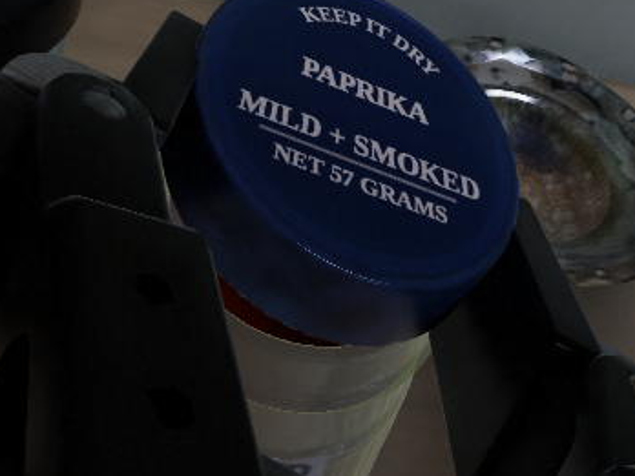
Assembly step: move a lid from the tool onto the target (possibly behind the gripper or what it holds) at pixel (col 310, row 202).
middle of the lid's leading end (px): (325, 162)
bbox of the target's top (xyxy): [154, 86, 457, 362]
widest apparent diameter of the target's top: 314 px
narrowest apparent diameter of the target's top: 259 px
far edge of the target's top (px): (346, 98)
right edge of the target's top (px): (458, 262)
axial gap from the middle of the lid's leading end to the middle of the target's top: 7.7 mm
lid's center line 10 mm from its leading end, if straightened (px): (342, 112)
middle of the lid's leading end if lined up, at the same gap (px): (323, 166)
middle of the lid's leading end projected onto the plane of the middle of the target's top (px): (313, 198)
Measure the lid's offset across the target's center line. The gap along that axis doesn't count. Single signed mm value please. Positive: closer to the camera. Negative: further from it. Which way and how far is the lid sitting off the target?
-0.9
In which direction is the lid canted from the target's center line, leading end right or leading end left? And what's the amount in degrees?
left, 12°
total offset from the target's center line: 0.9 mm
